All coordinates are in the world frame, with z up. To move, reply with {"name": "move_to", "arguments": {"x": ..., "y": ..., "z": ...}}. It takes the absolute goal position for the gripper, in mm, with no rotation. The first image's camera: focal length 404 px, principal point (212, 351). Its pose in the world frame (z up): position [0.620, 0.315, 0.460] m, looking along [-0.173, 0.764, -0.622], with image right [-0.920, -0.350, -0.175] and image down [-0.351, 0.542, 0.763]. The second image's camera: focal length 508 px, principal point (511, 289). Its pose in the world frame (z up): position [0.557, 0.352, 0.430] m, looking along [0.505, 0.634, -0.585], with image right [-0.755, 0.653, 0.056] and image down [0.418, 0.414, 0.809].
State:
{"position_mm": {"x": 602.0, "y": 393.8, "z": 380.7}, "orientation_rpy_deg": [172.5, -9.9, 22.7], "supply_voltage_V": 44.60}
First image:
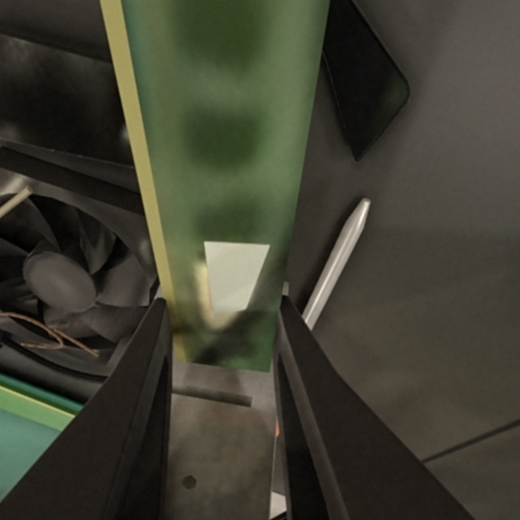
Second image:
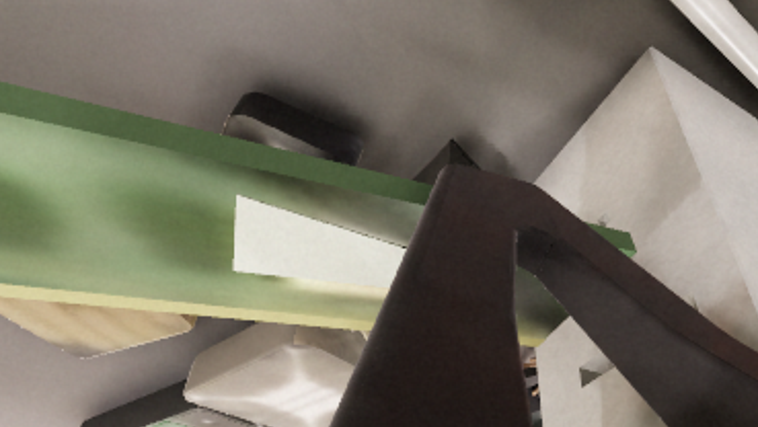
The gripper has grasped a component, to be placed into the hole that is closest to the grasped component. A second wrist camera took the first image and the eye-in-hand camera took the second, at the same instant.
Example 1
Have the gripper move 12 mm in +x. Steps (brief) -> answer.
Now at {"x": 602.0, "y": 393.8, "z": 380.7}
Move by {"x": 12.0, "y": 0.0, "z": 0.0}
x: 602.0 + 12.0 = 614.0
y: 393.8 + 0.0 = 393.8
z: 380.7 + 0.0 = 380.7
=> {"name": "move_to", "arguments": {"x": 614.0, "y": 393.8, "z": 380.7}}
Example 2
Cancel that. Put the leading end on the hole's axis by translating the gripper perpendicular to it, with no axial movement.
{"name": "move_to", "arguments": {"x": 605.3, "y": 394.8, "z": 384.6}}
